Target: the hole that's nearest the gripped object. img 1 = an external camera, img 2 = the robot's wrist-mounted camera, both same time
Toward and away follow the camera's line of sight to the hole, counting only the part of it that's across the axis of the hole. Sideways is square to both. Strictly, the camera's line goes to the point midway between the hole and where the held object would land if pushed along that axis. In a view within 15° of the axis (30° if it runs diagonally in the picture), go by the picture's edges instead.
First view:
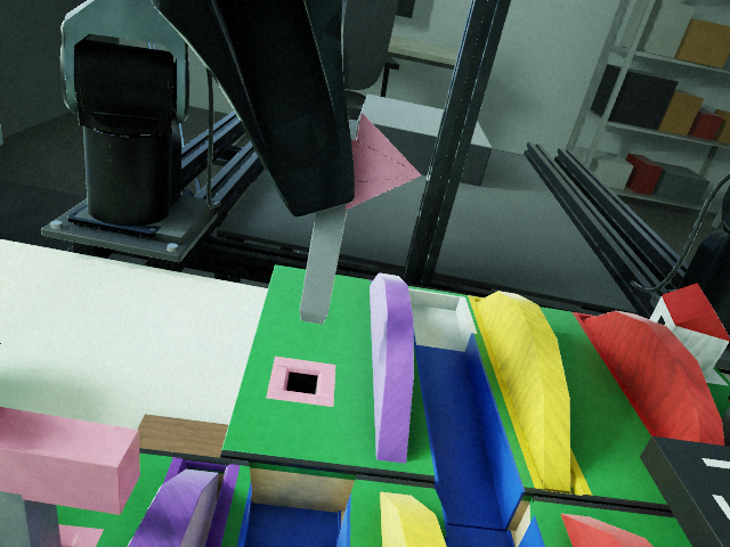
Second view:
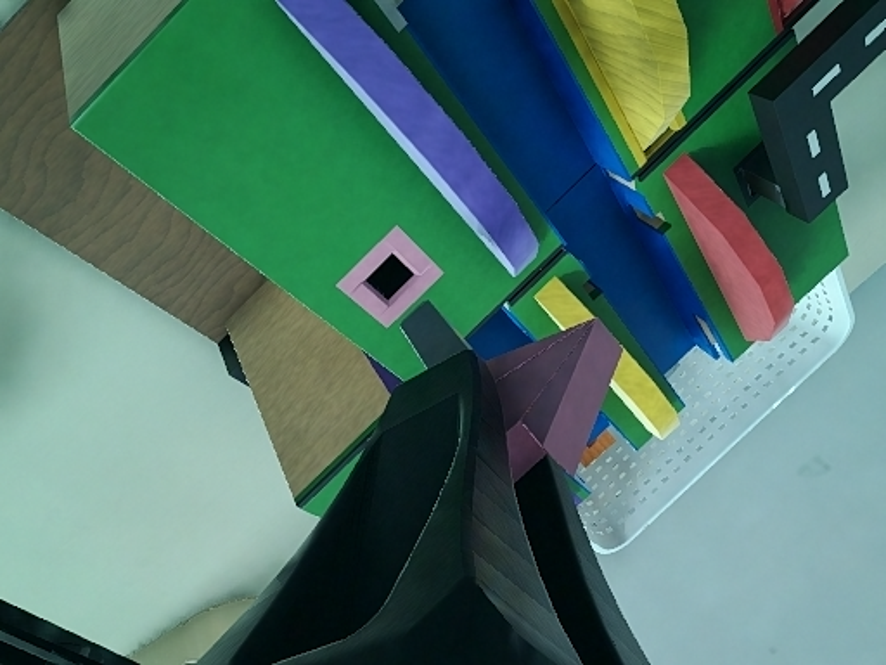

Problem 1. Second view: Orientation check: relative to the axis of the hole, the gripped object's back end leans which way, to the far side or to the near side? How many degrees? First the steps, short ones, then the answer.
Leading end at [421, 319]
50 mm back along its center line: [490, 413]
If it were straight, that would be at [522, 444]
The difference has a component of 37.6 px to the near side
At about 3.07 px/mm, that's 37.6 / 3.07 = 12.2 mm
Its back end leans asin(12.2 / 50) = 14° that way, so its leading end points to the far side
Final answer: near side, 14°

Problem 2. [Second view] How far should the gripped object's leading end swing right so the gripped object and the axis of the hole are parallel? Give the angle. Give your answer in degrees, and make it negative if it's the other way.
-1

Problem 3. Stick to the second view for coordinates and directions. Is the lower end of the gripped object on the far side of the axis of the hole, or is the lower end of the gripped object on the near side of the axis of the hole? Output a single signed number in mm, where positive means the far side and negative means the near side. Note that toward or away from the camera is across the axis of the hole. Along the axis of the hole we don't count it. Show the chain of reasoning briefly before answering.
The second view: leading end at [421, 319], hole at [391, 279]
The first view: leading end at [312, 319], hole at [302, 380]
Let g be the gap along the axis, d the offset away from the second view's camera, and s the offset to the right in the second view
s ≈ -0.6 mm
In the second view it looks 13.0 mm out along the axis: 0.6 g + 0.8 d = 13.0
In the first view it looks 21.6 mm out along the axis: 0.76 g - 0.64 d - 0.06 s = 21.6
Solving: g = 25.8 mm, d = -3.1 mm
Final answer: -3.1
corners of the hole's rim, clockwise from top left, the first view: [288, 367], [320, 372], [318, 393], [284, 389]
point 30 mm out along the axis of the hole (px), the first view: [314, 314]
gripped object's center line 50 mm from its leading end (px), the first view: [336, 180]
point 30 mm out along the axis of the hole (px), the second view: [436, 333]
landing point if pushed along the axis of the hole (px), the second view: [385, 273]
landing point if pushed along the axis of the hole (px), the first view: [303, 375]
